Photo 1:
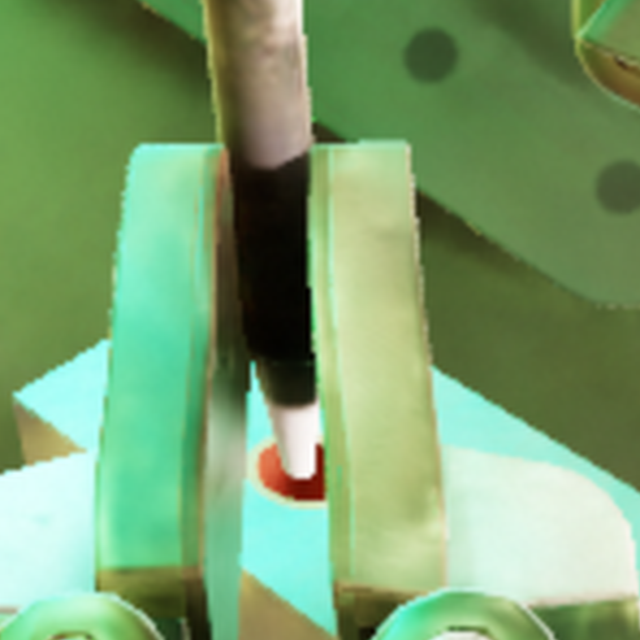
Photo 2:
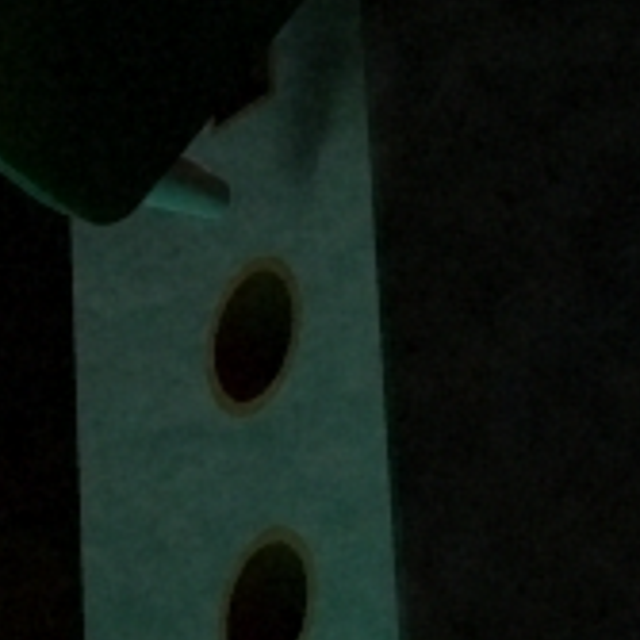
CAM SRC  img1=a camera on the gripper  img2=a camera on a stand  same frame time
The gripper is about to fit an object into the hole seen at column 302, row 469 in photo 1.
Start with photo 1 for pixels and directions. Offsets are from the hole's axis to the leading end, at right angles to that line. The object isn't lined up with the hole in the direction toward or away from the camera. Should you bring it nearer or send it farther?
Farther
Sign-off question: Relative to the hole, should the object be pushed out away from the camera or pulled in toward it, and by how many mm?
Out away from the camera, 6.9 mm
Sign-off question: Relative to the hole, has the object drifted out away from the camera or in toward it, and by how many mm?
In toward the camera, 6.9 mm
